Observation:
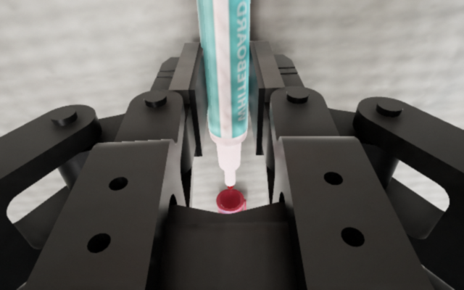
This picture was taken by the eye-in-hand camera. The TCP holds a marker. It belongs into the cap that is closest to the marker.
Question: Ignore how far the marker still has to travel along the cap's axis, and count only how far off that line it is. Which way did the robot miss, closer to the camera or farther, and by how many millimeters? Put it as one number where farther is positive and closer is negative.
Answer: -1.7 mm
